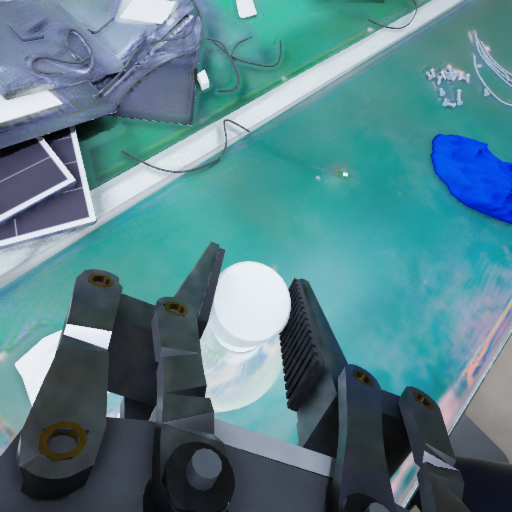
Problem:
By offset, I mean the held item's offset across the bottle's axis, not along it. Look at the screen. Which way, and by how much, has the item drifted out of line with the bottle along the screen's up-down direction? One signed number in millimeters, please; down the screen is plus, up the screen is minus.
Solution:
+1 mm

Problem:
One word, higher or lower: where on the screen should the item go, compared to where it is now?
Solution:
higher

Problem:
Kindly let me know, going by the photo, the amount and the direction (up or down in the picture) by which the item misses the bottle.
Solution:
Down, 1 mm

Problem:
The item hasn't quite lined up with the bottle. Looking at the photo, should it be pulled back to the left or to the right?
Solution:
It should be pulled back to the right.

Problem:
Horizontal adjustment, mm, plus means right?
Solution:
3 mm

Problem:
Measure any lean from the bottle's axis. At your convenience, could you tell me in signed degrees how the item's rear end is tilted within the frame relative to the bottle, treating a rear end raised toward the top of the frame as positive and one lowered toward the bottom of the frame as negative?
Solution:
-7°

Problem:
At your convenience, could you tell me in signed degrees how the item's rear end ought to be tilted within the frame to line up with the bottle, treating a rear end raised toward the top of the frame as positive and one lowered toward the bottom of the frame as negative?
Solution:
+7°

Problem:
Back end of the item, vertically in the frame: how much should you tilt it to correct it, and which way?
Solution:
7°, up

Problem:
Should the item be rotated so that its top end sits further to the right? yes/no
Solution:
no

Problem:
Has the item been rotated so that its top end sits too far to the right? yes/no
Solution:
yes
